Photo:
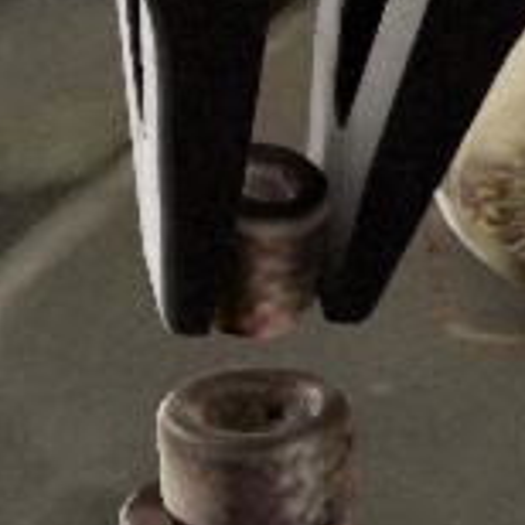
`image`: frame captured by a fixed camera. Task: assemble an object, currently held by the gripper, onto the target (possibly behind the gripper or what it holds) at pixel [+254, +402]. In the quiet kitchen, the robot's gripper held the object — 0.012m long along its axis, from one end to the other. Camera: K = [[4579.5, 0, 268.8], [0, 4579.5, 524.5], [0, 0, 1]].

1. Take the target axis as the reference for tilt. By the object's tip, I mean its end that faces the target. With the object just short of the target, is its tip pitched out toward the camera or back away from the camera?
Back away from the camera
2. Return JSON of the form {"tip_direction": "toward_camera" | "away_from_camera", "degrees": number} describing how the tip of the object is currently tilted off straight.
{"tip_direction": "away_from_camera", "degrees": 14}
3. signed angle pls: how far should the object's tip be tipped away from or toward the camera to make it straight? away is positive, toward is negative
-14°
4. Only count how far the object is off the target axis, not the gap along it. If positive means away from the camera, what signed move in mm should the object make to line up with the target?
-2.7 mm
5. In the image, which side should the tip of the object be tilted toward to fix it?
Right
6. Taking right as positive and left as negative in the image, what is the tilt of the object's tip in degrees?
-10°
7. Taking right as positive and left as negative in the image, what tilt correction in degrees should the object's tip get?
10°
